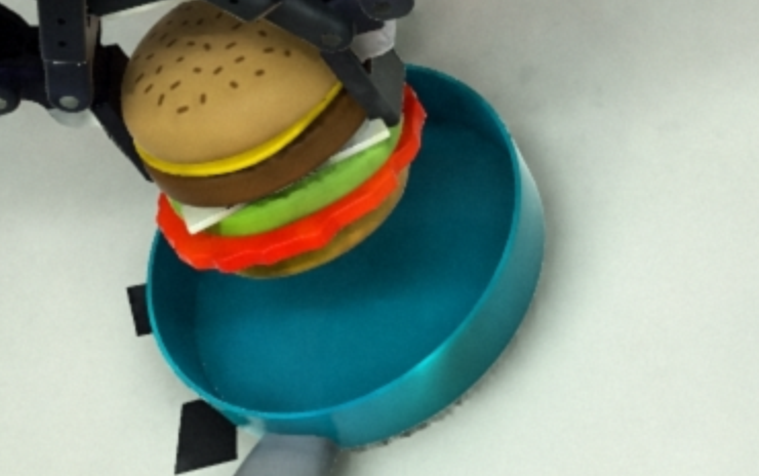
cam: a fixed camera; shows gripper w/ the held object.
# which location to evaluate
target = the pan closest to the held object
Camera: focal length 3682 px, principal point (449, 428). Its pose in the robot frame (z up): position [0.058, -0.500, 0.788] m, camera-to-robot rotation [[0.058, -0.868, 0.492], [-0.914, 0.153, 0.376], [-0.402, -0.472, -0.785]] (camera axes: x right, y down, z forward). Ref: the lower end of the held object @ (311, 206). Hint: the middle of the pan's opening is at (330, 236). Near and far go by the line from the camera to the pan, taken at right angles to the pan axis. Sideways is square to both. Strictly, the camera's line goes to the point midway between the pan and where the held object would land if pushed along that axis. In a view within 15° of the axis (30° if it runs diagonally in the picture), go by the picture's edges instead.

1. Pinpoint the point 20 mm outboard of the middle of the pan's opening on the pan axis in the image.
(298, 198)
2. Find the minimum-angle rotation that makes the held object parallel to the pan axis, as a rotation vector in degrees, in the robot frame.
[2, -16, 0]
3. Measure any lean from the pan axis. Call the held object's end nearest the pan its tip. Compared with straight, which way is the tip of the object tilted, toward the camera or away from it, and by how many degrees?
Toward the camera, 14.1°
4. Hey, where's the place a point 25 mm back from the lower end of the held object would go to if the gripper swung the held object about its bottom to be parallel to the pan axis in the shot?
(271, 157)
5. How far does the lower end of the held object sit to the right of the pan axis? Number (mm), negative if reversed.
1
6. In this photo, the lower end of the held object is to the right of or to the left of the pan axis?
right
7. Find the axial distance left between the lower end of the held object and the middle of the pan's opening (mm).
14
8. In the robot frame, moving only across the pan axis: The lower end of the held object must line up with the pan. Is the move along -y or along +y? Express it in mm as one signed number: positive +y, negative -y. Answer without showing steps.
1
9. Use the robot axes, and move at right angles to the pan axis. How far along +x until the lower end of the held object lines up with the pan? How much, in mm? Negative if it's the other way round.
-1
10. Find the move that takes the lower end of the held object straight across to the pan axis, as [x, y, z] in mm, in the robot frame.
[-0.8, 1.0, 0.0]
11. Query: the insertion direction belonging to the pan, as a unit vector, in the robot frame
[0.00, 0.00, -1.00]
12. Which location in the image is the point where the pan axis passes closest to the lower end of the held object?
(307, 209)
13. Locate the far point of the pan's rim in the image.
(237, 124)
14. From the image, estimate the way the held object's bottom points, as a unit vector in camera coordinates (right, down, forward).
[0.40, 0.69, 0.61]
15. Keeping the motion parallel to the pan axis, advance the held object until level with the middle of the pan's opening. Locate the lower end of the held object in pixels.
(333, 233)
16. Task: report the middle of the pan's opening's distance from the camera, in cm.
102.1 cm
